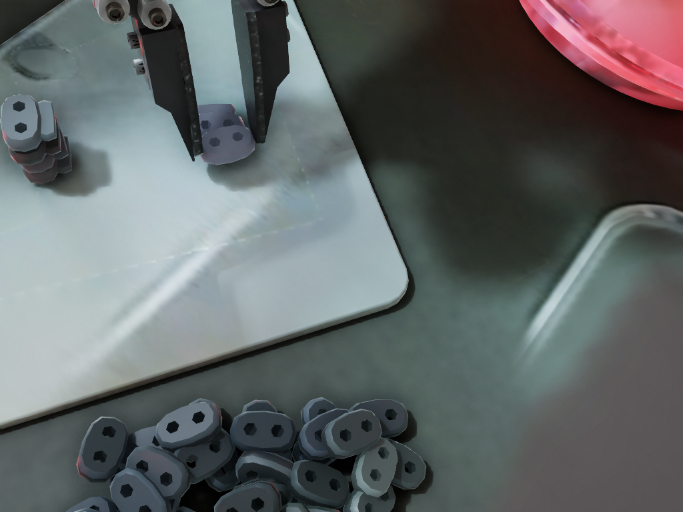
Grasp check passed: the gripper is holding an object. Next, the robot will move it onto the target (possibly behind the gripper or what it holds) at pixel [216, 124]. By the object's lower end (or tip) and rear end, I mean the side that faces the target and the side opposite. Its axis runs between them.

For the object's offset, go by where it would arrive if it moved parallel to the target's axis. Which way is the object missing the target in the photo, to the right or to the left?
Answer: It's missing it to the right.

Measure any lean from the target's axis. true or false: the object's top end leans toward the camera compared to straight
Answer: false

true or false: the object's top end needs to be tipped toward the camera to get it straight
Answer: true

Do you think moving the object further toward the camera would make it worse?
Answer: Yes

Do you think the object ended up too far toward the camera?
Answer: Yes
